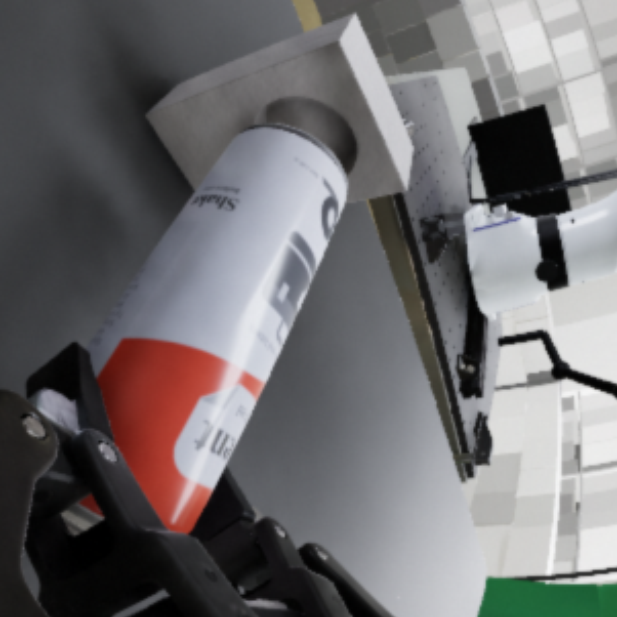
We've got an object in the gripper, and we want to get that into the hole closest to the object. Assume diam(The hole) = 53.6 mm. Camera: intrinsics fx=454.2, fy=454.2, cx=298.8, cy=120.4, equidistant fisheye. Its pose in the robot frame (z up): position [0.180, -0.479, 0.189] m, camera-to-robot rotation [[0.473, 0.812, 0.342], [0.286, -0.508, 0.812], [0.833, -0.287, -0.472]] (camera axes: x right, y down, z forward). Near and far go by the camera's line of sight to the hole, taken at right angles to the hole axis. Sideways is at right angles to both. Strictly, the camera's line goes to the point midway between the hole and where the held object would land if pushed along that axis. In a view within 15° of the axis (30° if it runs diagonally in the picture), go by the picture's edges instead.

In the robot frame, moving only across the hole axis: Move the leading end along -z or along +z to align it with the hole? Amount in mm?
-z, 9.3 mm
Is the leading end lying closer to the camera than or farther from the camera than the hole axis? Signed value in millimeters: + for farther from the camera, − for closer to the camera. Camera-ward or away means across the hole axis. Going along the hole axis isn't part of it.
-12.4
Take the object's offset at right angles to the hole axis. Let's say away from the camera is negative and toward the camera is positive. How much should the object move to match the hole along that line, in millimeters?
-12.4 mm
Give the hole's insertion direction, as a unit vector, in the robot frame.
[0.00, 1.00, 0.00]
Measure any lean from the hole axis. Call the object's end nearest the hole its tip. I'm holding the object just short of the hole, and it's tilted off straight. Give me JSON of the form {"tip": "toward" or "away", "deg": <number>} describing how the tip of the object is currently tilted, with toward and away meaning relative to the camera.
{"tip": "toward", "deg": 8}
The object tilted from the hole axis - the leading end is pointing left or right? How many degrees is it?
Right, 2°
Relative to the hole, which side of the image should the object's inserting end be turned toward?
Left
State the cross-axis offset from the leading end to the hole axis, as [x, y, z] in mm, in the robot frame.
[8.2, 0.0, -9.3]
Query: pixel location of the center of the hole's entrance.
x=303, y=145
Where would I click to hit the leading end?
x=288, y=172
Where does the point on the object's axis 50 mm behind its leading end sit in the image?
x=233, y=268
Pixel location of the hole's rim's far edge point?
x=285, y=180
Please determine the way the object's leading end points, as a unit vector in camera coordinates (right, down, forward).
[0.36, -0.59, 0.72]
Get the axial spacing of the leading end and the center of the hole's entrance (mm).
36.4 mm
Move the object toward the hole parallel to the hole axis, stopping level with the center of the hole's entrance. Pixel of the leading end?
x=311, y=126
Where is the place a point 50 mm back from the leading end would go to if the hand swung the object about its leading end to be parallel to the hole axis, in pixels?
x=242, y=261
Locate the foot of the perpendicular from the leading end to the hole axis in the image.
x=279, y=191
